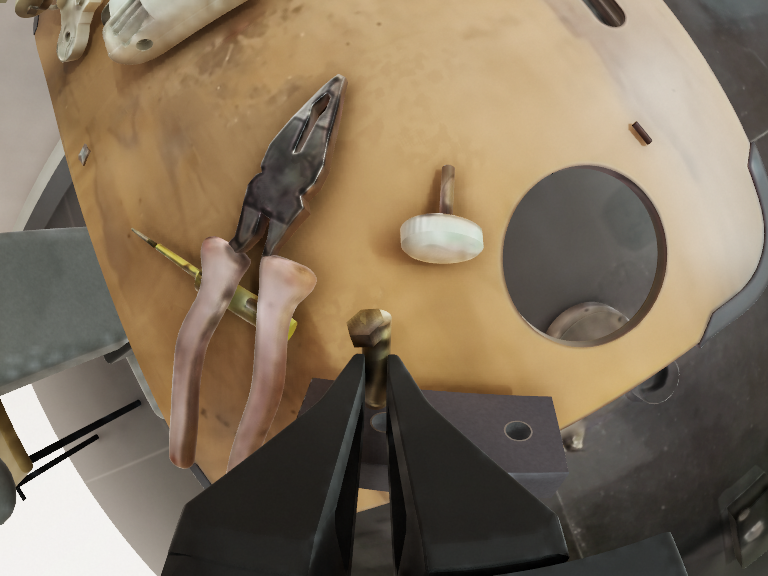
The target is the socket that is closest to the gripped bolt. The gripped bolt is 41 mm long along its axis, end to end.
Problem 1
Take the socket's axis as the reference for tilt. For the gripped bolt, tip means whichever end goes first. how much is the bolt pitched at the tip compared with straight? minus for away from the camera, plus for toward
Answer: -4.4°

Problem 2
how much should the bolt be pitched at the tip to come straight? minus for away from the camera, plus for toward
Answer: +4.4°

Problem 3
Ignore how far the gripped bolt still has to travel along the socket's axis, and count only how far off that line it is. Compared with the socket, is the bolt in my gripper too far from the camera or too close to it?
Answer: It's too far from the camera.

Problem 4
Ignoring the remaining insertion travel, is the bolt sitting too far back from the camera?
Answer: Yes.
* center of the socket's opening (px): (385, 422)
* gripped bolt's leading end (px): (375, 403)
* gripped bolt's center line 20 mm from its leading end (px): (374, 365)
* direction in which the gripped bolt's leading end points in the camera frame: [0.00, 0.81, 0.59]
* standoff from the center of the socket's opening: 0.0087 m
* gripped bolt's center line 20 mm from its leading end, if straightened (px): (374, 362)
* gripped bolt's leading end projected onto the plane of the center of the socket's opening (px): (375, 418)
